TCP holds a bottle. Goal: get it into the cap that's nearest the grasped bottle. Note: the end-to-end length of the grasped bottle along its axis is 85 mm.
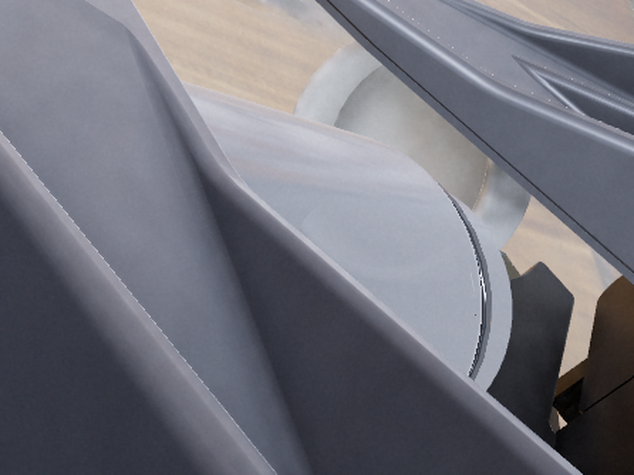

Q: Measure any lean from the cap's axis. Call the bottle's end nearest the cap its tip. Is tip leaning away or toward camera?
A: away
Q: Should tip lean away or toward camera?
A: toward
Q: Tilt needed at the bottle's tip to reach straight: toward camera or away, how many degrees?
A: Toward, 7°
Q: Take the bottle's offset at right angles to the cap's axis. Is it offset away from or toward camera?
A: Toward
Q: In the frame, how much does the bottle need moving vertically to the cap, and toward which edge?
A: 19 mm, toward the top edge
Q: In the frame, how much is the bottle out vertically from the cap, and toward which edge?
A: 19 mm, toward the bottom edge
